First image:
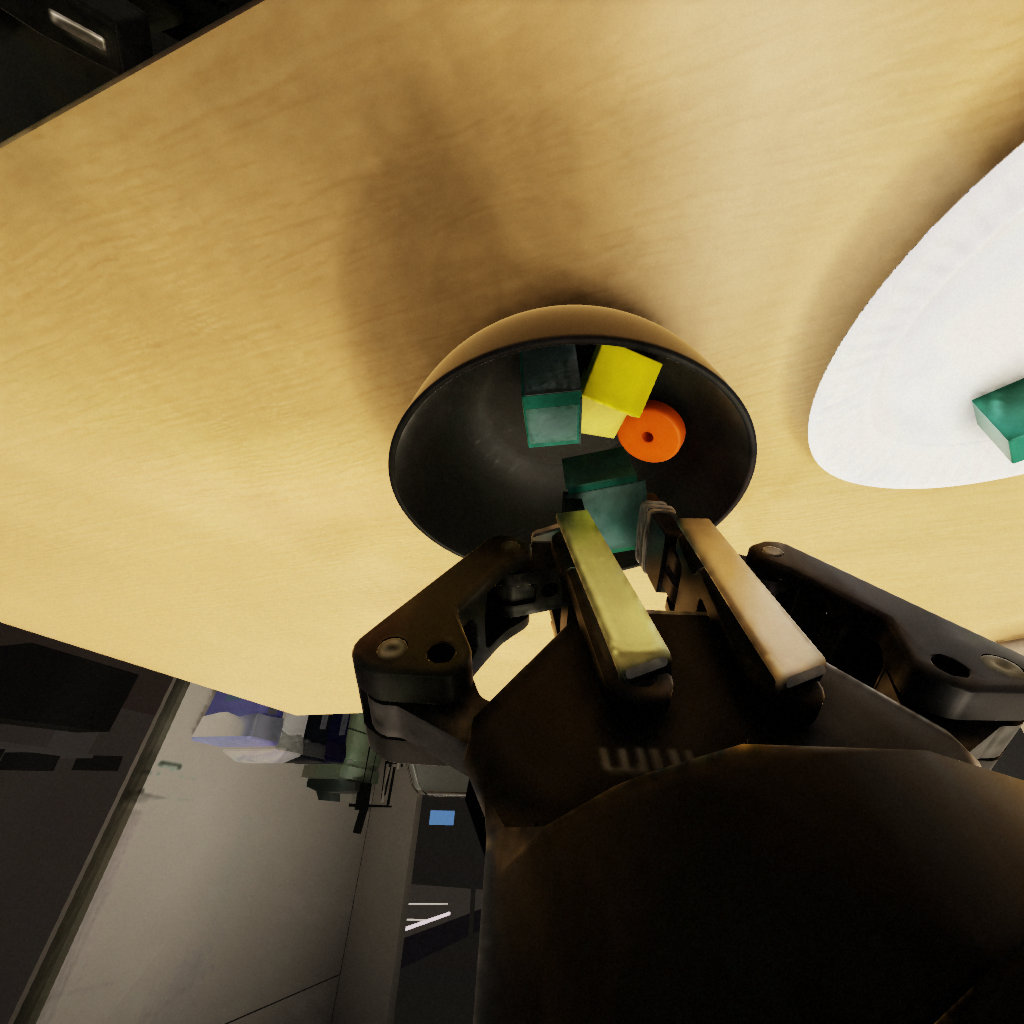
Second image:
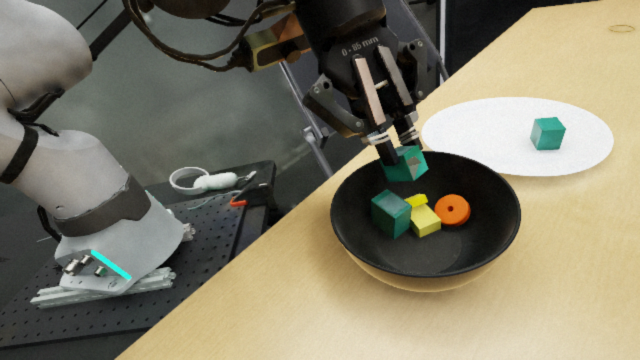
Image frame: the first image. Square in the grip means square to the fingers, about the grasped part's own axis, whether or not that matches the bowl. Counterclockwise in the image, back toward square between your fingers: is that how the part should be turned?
No
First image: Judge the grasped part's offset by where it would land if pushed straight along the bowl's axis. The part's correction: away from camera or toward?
Away from the camera.
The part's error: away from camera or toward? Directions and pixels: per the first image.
Toward the camera.
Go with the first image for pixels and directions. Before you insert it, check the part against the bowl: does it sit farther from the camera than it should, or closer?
Closer
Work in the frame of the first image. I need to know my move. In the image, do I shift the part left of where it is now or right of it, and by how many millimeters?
Left of it, 15.3 mm
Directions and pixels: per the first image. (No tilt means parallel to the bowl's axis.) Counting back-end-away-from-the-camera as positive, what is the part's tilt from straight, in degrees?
-23.9 degrees
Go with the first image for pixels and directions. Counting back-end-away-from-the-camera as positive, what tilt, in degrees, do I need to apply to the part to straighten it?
23.9 degrees
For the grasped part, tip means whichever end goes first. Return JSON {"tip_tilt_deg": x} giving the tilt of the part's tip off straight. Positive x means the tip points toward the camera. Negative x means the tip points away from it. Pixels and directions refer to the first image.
{"tip_tilt_deg": -23.9}
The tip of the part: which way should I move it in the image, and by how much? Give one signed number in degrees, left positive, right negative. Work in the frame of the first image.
-3.1°
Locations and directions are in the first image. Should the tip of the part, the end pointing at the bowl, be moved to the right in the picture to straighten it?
Yes
